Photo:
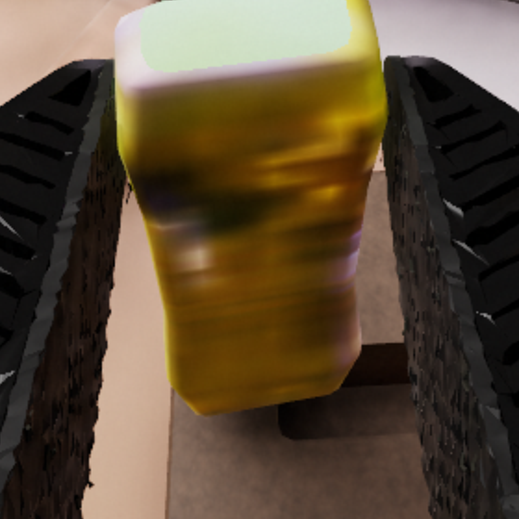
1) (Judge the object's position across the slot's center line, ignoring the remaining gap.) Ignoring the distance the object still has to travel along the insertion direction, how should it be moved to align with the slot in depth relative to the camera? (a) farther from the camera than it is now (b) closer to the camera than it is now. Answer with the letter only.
a
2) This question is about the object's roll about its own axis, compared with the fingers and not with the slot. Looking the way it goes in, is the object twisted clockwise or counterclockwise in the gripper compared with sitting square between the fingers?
It's twisted counterclockwise in the gripper.
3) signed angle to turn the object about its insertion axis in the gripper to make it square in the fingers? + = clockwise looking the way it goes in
+7°
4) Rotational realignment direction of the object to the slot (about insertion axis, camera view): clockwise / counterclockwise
clockwise
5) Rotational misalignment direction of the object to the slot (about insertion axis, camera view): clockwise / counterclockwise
counterclockwise
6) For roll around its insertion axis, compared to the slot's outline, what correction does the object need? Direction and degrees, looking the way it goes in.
Clockwise 7°
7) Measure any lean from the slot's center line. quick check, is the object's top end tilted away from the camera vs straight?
no
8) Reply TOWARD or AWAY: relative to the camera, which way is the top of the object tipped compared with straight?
TOWARD
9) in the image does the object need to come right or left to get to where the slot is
right
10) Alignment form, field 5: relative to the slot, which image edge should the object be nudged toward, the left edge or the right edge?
Right edge
